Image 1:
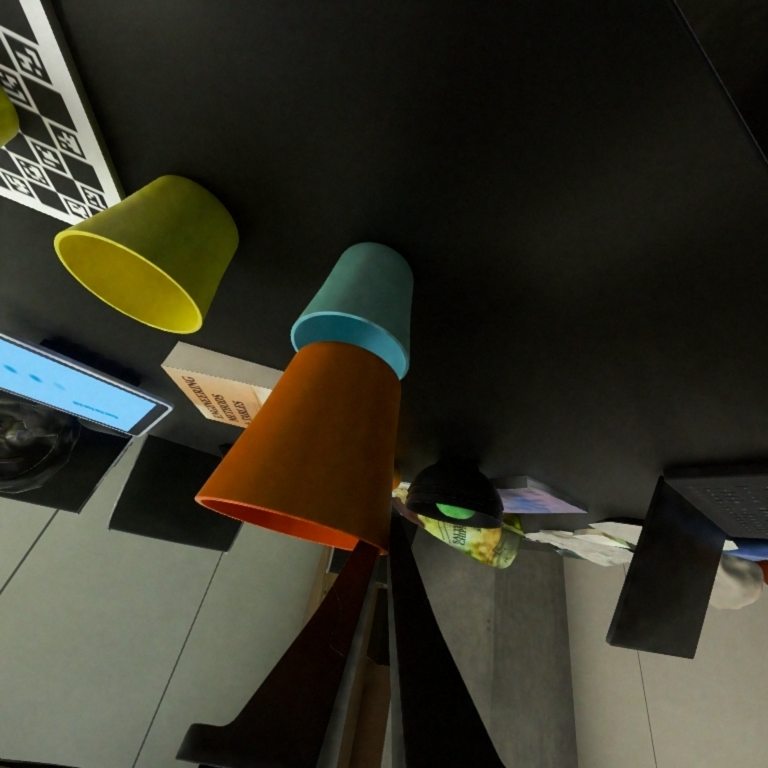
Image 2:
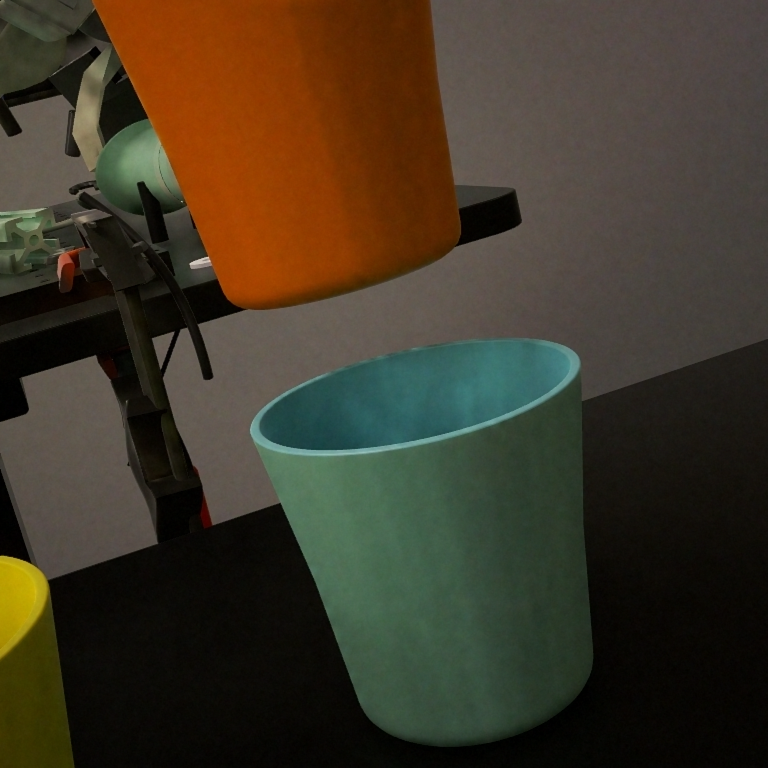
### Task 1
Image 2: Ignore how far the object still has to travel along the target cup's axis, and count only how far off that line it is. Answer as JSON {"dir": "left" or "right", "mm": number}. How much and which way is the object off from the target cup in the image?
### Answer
{"dir": "left", "mm": 9.6}

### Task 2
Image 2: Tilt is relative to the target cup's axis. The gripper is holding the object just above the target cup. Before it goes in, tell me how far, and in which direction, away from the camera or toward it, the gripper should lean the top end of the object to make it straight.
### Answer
2 degrees, toward the camera

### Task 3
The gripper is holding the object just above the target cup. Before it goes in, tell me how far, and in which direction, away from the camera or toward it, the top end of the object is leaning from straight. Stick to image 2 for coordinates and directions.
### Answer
2 degrees, away from the camera

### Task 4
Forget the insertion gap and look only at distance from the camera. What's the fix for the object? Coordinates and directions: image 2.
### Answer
Move it toward the camera.

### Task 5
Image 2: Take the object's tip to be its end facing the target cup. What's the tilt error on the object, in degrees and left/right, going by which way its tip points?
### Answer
3° right

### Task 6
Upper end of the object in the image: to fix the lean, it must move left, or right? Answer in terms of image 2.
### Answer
right
